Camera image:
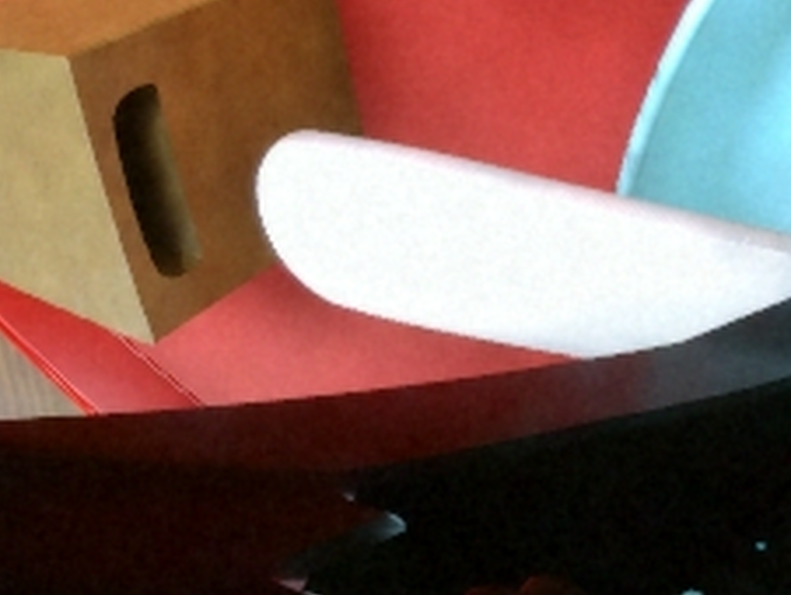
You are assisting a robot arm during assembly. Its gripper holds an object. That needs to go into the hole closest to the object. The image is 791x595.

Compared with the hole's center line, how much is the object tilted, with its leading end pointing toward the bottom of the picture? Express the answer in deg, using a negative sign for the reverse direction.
0
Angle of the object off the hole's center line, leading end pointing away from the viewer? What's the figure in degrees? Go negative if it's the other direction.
1
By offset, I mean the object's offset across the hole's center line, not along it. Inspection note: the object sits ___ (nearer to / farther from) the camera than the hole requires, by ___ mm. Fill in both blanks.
Farther from, 6 mm
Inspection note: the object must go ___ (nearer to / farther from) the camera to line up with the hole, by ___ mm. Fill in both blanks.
Nearer to, 6 mm
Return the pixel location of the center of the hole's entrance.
[155, 186]
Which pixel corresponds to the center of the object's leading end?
[268, 209]
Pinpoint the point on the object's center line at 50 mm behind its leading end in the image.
[634, 278]
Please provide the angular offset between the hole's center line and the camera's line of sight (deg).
38 degrees
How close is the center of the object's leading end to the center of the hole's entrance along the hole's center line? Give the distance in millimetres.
14 mm
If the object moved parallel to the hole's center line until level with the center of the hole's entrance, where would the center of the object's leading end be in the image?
[193, 193]
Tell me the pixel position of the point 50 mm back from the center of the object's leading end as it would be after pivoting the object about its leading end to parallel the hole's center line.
[638, 274]
